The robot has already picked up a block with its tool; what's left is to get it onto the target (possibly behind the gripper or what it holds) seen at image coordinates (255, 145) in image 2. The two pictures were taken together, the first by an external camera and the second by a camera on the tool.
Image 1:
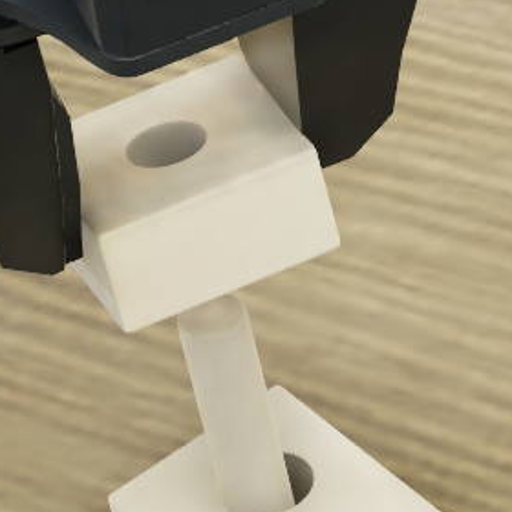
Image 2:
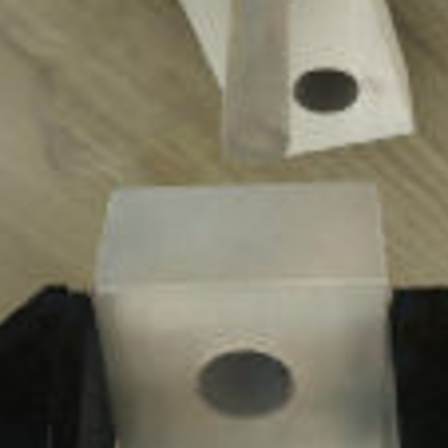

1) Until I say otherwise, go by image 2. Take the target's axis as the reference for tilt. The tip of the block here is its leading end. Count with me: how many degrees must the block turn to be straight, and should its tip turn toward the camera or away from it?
10.6 degrees, toward the camera.

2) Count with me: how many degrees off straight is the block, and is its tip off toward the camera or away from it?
10.6 degrees, away from the camera.

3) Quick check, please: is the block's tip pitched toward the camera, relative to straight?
No

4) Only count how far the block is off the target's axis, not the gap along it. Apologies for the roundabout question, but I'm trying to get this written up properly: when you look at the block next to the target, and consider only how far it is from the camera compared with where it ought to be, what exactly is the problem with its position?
It's too far from the camera

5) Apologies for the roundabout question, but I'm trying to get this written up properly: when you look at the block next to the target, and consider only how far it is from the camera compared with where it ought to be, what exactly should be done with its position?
Move it closer to the camera

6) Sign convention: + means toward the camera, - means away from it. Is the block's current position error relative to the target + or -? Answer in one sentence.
The error is -.
